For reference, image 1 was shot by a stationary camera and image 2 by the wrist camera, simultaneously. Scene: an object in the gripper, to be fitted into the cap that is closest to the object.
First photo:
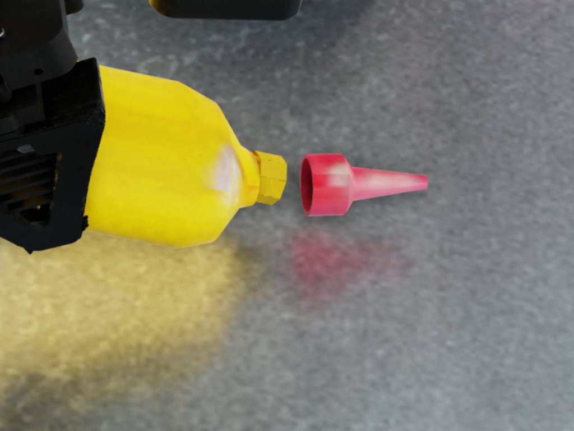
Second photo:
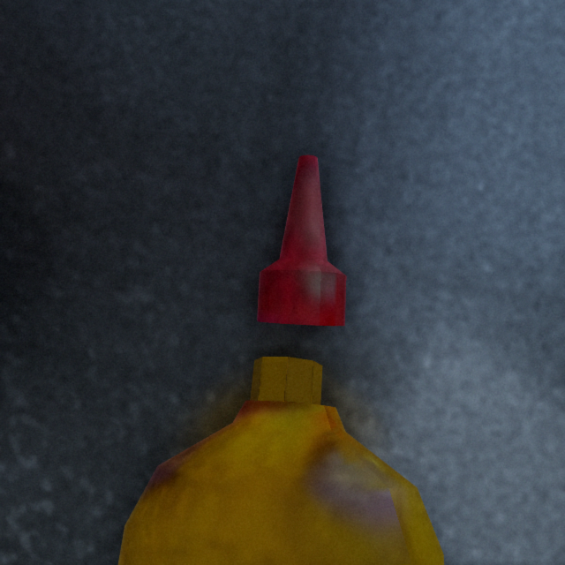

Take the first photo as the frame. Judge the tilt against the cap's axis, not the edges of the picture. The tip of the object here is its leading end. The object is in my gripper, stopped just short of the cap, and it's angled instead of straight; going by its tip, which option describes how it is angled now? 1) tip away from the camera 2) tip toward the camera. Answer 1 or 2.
1
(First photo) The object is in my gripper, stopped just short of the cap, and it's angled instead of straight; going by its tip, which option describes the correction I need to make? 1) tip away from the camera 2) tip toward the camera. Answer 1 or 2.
2
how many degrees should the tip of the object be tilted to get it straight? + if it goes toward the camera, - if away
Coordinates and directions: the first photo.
+13°
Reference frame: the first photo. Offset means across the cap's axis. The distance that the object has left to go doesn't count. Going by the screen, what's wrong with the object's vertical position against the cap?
It's high
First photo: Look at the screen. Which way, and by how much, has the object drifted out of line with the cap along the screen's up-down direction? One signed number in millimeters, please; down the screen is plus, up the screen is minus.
-1.6 mm
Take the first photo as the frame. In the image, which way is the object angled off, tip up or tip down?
Tip down
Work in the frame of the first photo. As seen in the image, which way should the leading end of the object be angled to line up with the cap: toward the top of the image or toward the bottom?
top
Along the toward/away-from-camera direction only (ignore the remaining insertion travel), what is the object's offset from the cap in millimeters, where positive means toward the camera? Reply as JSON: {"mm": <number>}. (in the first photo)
{"mm": -1.5}
